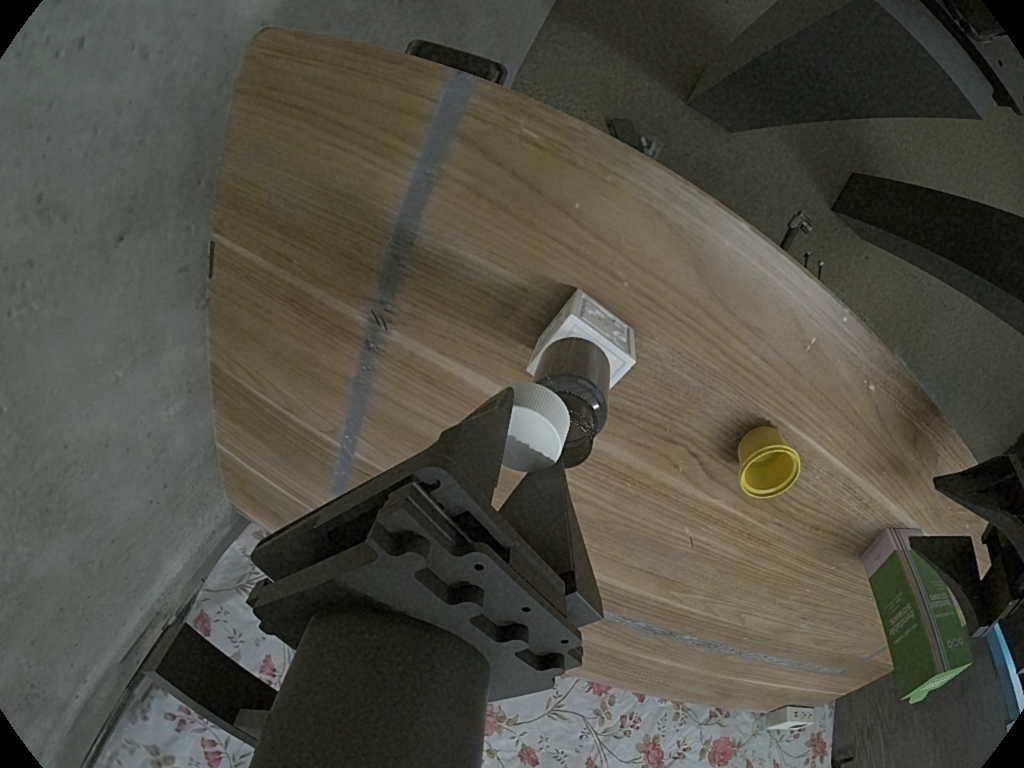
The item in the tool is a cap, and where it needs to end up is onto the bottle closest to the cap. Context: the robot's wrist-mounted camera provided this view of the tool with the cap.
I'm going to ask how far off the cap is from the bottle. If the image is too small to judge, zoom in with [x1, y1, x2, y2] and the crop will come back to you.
[410, 230, 660, 480]
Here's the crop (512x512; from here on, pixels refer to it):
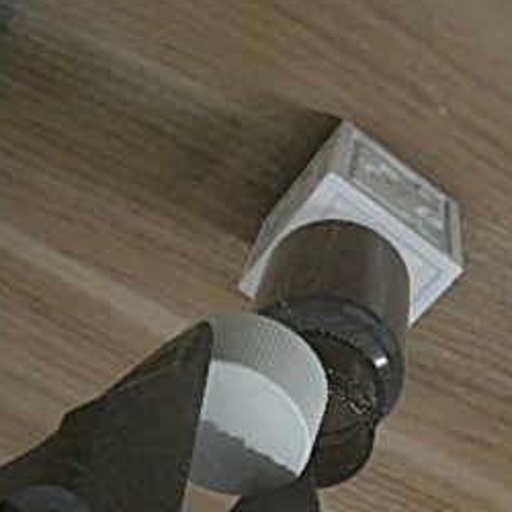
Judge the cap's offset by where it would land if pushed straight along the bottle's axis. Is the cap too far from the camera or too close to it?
Too close to the camera, by 16 mm.
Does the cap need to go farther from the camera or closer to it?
Farther from the camera, by 16 mm.
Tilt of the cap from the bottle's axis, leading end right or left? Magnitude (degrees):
right, 4°
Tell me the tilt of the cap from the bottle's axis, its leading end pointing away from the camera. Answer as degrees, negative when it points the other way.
-3
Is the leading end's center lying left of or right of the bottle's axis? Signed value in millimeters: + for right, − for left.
-16
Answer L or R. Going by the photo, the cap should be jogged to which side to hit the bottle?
R
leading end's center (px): [246, 381]
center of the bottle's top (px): [303, 439]
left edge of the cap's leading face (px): [168, 356]
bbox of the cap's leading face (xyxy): [167, 310, 327, 444]
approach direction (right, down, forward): [0.23, -0.51, 0.83]
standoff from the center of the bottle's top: 4 mm
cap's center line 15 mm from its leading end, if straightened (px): [232, 421]
